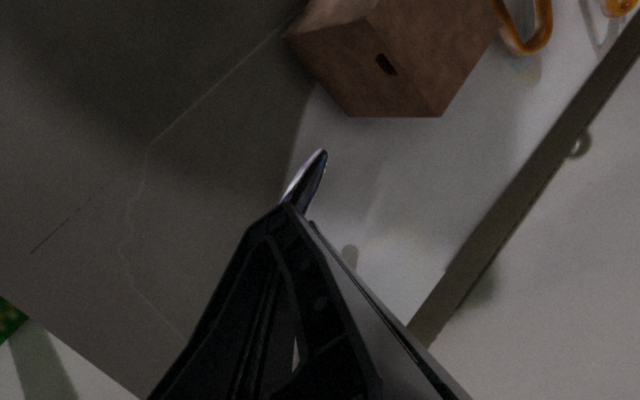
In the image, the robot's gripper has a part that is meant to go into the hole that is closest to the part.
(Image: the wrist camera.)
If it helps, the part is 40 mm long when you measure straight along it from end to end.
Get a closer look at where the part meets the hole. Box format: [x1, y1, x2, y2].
[180, 10, 440, 270]
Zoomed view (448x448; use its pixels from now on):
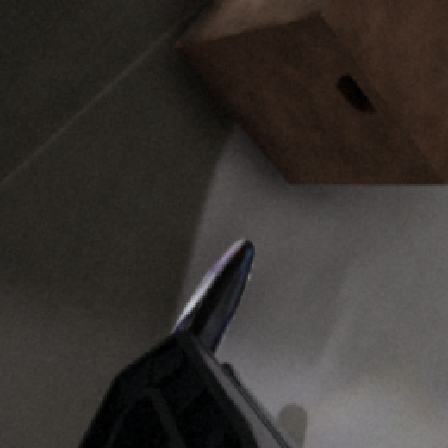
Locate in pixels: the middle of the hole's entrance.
(353, 95)
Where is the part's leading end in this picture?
(243, 242)
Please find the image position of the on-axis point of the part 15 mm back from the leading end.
(203, 318)
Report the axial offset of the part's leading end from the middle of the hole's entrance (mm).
33.6 mm
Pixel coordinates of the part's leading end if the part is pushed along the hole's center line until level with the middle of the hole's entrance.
(356, 89)
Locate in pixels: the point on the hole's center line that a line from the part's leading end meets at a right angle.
(242, 247)
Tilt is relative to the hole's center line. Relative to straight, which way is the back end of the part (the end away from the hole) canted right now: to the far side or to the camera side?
Camera side
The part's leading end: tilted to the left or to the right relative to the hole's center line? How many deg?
left, 7°
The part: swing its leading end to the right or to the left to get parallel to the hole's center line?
right
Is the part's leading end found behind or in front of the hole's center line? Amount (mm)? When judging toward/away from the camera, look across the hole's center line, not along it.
in front, 1.9 mm
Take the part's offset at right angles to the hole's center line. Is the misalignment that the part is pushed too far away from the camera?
No
